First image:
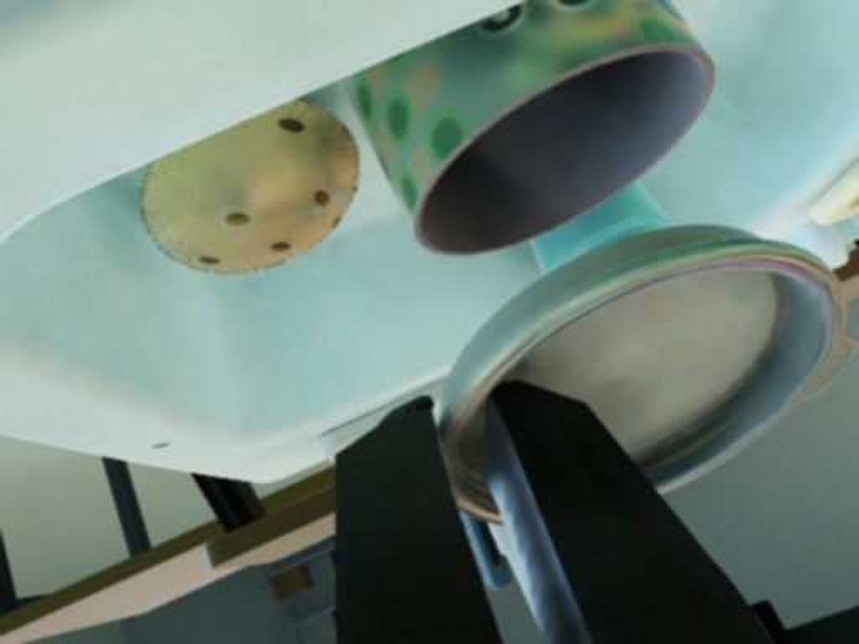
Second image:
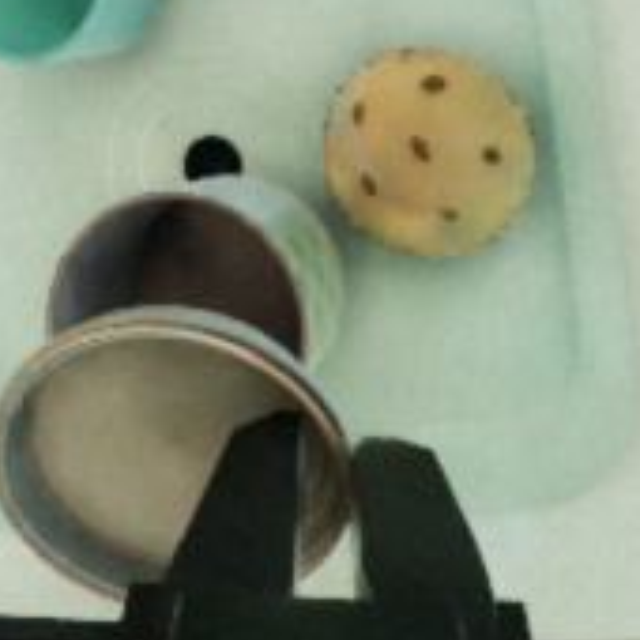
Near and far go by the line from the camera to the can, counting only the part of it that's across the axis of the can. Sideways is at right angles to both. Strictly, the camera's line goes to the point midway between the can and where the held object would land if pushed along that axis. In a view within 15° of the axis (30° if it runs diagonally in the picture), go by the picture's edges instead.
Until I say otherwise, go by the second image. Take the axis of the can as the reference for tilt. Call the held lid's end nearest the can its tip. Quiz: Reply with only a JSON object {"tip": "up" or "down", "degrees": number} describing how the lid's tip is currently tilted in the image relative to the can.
{"tip": "up", "degrees": 23}

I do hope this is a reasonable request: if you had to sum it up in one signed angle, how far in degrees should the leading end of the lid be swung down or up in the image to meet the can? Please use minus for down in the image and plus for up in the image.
-23°

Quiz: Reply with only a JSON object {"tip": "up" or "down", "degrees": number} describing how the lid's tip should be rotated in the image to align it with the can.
{"tip": "down", "degrees": 23}

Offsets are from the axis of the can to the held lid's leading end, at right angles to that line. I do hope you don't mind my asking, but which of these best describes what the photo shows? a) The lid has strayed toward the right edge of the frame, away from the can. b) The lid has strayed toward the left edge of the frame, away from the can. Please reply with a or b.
a

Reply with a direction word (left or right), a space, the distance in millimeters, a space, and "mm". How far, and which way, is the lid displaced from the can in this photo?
right 14.2 mm

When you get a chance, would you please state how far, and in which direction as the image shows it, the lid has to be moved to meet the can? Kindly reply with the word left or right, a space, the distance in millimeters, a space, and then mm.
left 14.2 mm

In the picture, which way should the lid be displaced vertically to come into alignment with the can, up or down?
Up

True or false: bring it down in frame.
False

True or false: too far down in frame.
True

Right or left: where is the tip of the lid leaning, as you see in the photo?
left

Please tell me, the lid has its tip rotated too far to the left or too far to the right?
Too far to the left.
